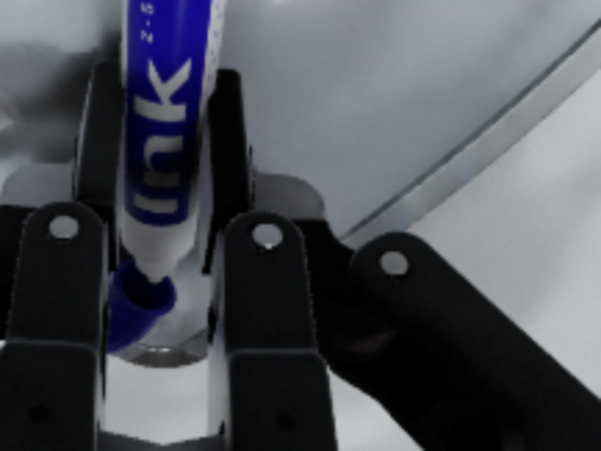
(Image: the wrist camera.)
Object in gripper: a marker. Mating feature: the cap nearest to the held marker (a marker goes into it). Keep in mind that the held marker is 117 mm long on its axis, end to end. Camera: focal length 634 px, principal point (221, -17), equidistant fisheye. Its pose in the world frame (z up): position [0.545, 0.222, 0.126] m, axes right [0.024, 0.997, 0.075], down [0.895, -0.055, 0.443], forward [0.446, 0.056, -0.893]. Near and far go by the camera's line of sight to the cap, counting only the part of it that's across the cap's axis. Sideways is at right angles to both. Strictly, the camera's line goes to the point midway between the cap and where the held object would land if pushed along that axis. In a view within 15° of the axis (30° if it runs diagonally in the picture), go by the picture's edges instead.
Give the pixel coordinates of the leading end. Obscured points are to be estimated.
(155, 276)
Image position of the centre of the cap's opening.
(145, 286)
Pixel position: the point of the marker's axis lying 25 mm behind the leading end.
(159, 217)
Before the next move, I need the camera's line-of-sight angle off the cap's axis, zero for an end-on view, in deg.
44
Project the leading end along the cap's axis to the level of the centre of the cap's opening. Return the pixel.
(147, 285)
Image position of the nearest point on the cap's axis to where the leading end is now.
(153, 277)
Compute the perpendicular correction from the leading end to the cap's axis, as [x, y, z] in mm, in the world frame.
[-0.3, -0.4, 0.5]
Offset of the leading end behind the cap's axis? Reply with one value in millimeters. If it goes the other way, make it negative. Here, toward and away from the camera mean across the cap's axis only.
0.7
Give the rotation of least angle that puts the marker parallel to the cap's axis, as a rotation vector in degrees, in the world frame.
[-2, -3, -26]
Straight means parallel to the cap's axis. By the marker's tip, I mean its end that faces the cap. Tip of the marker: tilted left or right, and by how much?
Right by 20°
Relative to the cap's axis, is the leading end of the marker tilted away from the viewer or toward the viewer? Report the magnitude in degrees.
17 deg away
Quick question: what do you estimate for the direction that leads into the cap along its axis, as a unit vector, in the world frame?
[0.84, -0.55, 0.00]
